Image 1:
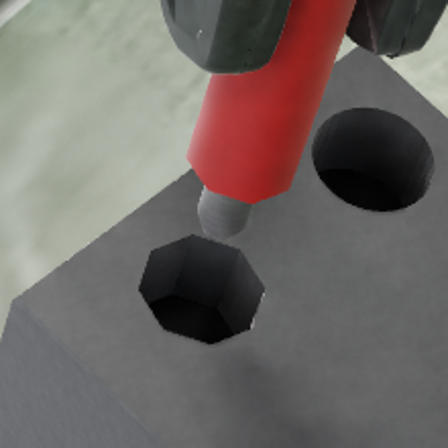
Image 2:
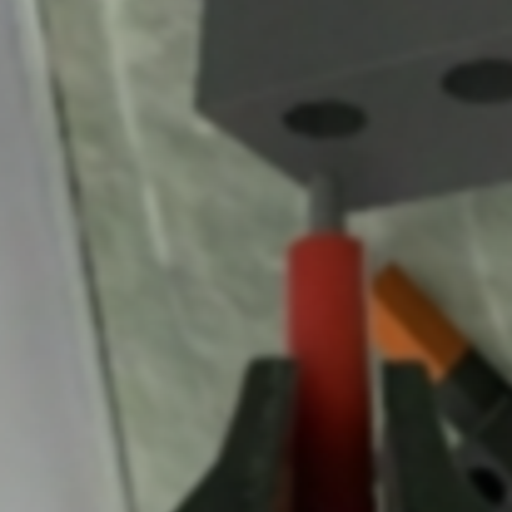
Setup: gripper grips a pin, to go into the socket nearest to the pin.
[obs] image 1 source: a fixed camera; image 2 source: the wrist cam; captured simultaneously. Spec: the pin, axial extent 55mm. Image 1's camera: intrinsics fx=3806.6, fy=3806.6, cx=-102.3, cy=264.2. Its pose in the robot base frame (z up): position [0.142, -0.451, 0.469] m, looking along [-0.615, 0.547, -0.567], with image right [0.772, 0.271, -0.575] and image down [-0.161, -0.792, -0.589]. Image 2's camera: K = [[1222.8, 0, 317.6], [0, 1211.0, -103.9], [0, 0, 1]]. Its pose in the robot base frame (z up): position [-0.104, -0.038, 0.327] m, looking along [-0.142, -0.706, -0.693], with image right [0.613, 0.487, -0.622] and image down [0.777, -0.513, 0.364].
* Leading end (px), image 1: [218, 229]
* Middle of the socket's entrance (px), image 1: [202, 289]
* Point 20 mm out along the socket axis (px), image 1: [237, 194]
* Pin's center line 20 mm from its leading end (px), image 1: [254, 119]
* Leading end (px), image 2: [326, 174]
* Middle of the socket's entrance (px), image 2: [325, 120]
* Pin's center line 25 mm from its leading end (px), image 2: [328, 324]
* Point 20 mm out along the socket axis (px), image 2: [324, 233]
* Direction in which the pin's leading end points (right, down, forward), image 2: [-0.01, -0.76, 0.65]
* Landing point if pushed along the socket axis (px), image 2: [327, 116]
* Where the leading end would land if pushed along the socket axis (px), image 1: [200, 277]

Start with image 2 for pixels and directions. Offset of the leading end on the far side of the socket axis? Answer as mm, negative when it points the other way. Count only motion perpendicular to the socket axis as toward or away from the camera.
-1.5

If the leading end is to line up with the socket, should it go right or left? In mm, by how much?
Left, 0.2 mm

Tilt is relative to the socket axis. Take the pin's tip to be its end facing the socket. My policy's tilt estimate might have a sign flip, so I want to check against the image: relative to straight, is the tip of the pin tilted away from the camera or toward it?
The tip is tilted away from the camera.

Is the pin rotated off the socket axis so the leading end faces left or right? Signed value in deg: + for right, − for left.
-1
